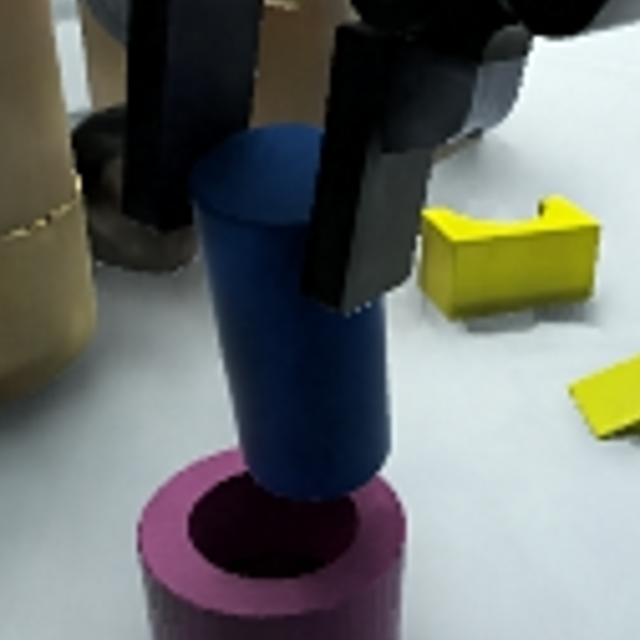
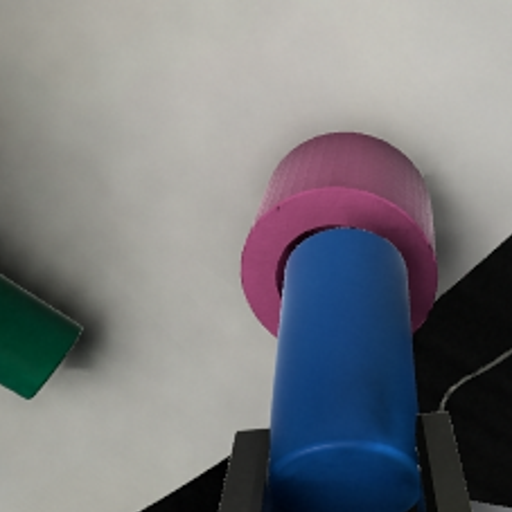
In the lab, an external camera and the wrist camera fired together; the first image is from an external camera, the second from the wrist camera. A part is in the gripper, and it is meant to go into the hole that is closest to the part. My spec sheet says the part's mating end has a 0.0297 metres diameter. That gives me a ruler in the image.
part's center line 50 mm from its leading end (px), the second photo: (347, 442)
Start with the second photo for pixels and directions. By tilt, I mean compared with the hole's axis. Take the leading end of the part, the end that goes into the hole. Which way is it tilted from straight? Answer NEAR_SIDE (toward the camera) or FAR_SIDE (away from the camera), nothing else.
NEAR_SIDE
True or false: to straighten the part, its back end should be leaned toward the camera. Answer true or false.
true
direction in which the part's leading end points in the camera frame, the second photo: [-0.04, -0.75, 0.66]
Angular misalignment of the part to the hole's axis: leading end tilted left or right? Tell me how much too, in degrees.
left, 5 deg
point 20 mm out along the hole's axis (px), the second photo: (333, 323)
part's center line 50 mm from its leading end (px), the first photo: (293, 232)
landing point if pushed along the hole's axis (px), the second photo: (349, 249)
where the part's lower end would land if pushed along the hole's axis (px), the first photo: (317, 500)
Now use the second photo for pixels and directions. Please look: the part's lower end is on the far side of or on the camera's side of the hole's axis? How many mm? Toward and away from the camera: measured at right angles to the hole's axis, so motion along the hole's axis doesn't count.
camera's side, 10.2 mm
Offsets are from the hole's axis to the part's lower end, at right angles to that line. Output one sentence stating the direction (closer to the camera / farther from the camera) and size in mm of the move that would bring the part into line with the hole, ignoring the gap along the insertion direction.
Move it 10.2 mm farther from the camera.
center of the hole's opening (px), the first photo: (274, 520)
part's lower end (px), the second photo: (346, 275)
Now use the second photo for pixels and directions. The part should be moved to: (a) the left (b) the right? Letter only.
a
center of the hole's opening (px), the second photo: (339, 282)
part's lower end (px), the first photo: (317, 445)
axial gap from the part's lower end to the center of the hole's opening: 13.7 mm
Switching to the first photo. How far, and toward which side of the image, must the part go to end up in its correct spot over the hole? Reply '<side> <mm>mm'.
left 8.6mm
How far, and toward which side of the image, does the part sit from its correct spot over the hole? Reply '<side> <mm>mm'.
right 8.6mm
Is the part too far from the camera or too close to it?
Too far from the camera, by 5.7 mm.
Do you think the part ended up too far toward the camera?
No
